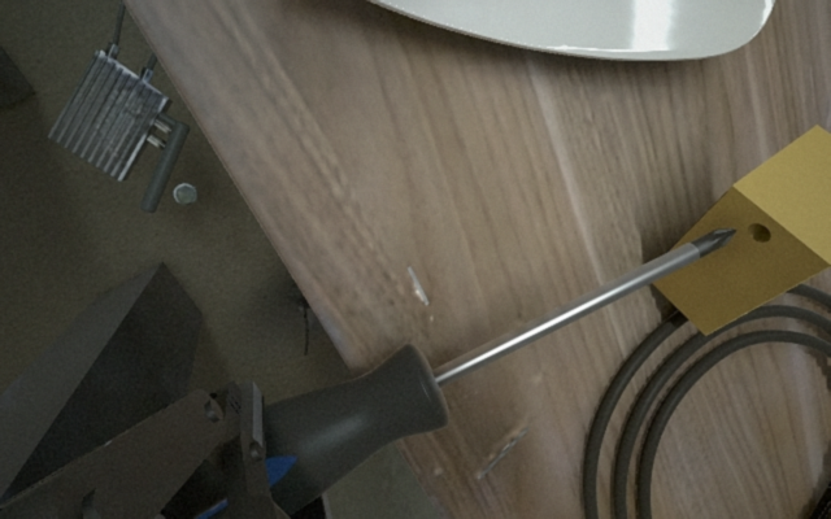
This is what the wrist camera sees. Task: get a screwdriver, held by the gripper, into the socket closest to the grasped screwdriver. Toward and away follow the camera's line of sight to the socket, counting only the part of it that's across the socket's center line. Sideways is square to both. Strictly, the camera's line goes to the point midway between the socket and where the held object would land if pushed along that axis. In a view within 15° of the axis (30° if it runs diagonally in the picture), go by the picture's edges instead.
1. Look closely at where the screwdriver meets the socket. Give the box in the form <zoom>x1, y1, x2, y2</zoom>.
<zoom>650, 150, 790, 290</zoom>
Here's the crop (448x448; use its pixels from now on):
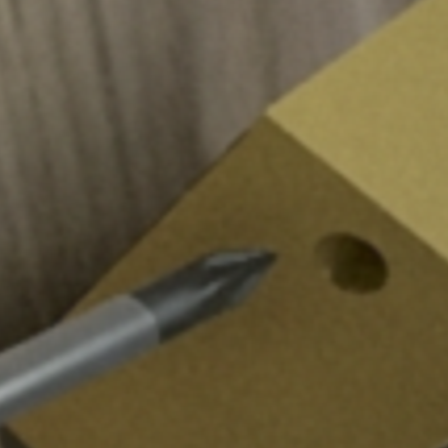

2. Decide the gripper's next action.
Tilt the screwdriver's rear end 10° toward the bottom of the picture and 9° to the near side, pivoting on its leading end. Move the screwdriver 4.9 mm toward the bottom of the picture. Then slide it straight in.

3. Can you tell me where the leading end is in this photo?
[272, 255]

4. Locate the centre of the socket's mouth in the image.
[350, 263]

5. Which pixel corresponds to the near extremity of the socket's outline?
[373, 246]

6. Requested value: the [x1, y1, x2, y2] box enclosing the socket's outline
[313, 232, 388, 293]

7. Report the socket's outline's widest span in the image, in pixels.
81

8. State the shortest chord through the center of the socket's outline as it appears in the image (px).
54

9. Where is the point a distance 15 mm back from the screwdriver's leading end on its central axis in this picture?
[137, 322]

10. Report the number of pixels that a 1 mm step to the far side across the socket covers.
8.1

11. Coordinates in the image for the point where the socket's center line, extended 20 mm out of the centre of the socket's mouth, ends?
[210, 368]

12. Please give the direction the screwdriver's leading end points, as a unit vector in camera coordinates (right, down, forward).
[0.89, -0.45, 0.00]

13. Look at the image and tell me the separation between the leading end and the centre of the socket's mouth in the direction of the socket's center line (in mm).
5.1

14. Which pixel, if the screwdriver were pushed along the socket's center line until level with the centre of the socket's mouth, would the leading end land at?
[306, 229]

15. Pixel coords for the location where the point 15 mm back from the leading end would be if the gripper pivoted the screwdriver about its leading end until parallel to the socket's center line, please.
[167, 332]

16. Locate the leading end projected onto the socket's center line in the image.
[315, 289]

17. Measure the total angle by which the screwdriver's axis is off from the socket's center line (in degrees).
13
